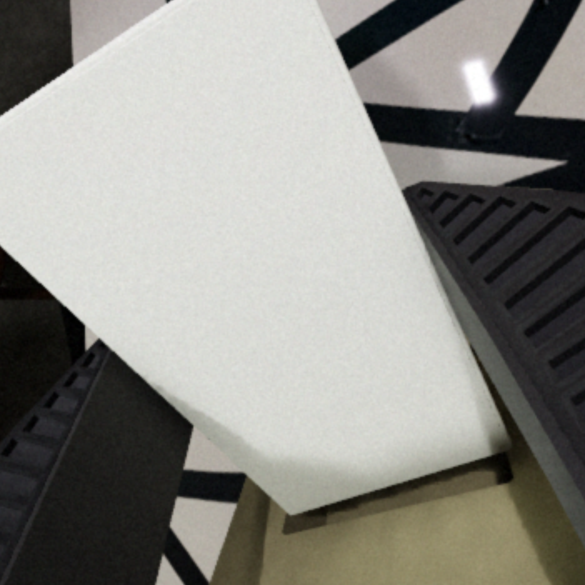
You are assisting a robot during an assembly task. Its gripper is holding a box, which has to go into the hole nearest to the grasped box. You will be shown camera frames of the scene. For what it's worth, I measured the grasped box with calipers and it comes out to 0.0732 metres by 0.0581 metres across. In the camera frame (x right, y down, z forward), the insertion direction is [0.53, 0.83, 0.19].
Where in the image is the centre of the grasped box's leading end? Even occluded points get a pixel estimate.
(365, 370)
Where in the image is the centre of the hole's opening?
(386, 405)
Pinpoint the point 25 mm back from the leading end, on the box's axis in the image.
(331, 317)
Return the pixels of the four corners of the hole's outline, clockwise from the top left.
(320, 366), (463, 310), (515, 481), (281, 536)
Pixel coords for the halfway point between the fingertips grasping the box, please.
(284, 299)
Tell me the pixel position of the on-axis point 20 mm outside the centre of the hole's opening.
(355, 356)
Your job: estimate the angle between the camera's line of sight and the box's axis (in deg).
41.8°
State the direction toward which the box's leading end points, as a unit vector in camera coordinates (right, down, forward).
[0.49, 0.72, 0.50]
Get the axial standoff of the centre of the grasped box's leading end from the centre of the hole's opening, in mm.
14 mm
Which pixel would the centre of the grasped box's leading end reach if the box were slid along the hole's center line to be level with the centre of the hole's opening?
(388, 405)
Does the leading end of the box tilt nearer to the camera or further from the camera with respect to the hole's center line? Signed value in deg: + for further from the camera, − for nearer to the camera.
+18.7
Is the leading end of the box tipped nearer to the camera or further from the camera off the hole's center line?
Further
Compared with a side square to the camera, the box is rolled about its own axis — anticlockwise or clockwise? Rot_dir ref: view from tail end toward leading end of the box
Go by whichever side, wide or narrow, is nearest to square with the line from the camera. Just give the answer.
Clockwise
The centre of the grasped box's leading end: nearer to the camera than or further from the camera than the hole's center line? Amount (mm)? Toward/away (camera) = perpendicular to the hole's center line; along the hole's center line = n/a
0 mm
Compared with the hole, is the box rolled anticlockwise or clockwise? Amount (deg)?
Anticlockwise, 6.5°
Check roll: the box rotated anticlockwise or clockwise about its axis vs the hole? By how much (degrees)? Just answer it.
Anticlockwise, 6.5°
